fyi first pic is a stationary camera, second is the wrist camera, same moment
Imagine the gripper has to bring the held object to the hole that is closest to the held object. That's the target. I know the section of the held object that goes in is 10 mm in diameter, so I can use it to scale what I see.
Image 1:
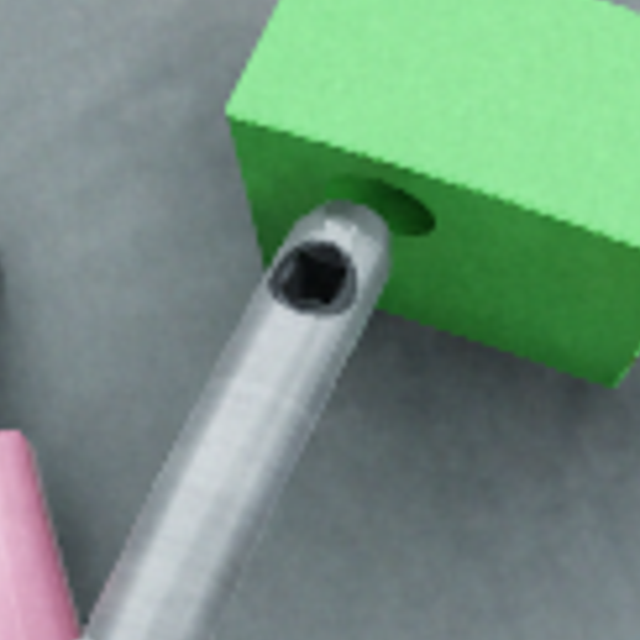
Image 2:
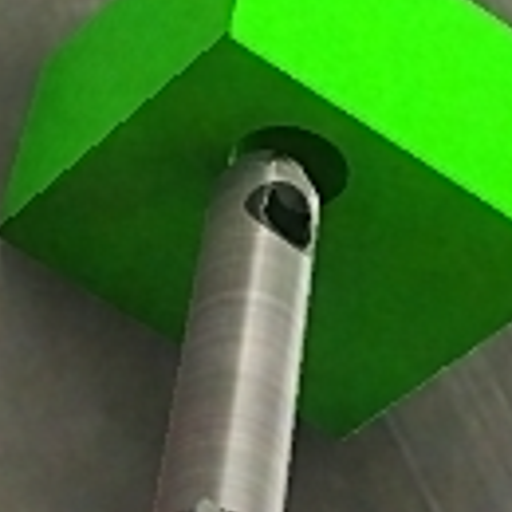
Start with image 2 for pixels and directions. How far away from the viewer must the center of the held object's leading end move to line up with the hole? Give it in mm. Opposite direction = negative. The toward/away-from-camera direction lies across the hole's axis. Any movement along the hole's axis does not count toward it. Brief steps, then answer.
Image 2: leading end at [267, 179], hole at [289, 168]
Image 1: leading end at [357, 221], hole at [379, 206]
Let g be the gap along the axis, d the offset away from image 2's camera, and s the offset to the right in image 2
s ≈ -1.8 mm
In image 2 it looks 1.3 mm out along the axis: 0.74 g + 0.67 d = 1.3
In image 1 it looks -1.4 mm across the axis (right is positive): 0.65 d + 0.76 s = -1.4
Solving: g = 1.8 mm, d = 0.0 mm
Final answer: 0.0
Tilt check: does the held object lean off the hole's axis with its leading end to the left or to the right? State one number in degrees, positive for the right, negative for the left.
-1
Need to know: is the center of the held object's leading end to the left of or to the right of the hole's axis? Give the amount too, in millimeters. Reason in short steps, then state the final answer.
Leading end at [267, 179], hole at [289, 168]
Gap along the axis ≈ 1.8 mm
Pushed straight in, it lands at [270, 164]
Its miss has a component of 19.3 px to the left
Scale that way ≈ 10.87 px/mm
Offset = 19.3 / 10.87 = 1.8 mm
Final answer: 1.8 mm left
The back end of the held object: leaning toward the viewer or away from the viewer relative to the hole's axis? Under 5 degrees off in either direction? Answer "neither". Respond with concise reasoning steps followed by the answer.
Leading end at [267, 179]
30 mm back along its center line: [233, 410]
If it were straight, that would be at [219, 450]
The difference has a component of 37.2 px toward the viewer
At about 7.54 px/mm, that's 37.2 / 7.54 = 4.9 mm
Its back end leans asin(4.9 / 30) = 9° that way, so its leading end points away from the viewer
Final answer: toward
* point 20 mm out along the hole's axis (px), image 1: [301, 400]
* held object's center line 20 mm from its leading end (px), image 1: [262, 399]
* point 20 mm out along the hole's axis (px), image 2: [259, 340]
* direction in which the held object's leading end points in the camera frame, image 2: [0.07, -0.48, 0.88]
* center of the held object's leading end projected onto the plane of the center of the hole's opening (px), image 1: [363, 205]
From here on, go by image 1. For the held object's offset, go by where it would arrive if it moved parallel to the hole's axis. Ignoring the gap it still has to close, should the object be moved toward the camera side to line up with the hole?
Yes
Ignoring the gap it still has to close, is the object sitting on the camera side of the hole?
No
